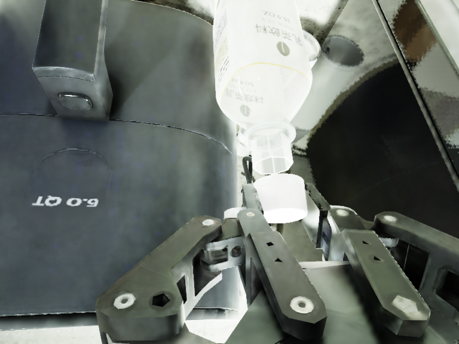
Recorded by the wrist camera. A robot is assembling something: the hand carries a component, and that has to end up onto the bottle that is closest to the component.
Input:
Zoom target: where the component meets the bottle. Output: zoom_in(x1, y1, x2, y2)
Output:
zoom_in(220, 130, 330, 240)
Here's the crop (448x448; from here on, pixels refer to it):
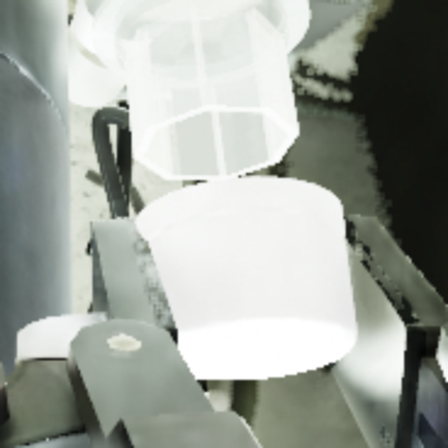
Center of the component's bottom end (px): (236, 219)
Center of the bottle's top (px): (215, 145)
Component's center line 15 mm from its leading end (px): (247, 320)
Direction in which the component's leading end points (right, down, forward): [-0.02, -0.90, 0.43]
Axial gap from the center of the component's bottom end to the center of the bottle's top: 1.08 cm
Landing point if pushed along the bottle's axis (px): (227, 152)

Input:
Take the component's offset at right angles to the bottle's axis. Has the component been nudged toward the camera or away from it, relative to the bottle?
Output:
Away from it

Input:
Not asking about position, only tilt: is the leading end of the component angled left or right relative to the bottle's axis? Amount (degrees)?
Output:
Right, 2 deg

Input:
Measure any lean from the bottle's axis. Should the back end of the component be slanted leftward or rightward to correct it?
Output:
It should be slanted rightward.

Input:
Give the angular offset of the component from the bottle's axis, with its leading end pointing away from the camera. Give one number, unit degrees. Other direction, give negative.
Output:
-1

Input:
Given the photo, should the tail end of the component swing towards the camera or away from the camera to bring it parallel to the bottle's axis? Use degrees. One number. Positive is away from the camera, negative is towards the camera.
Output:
-1
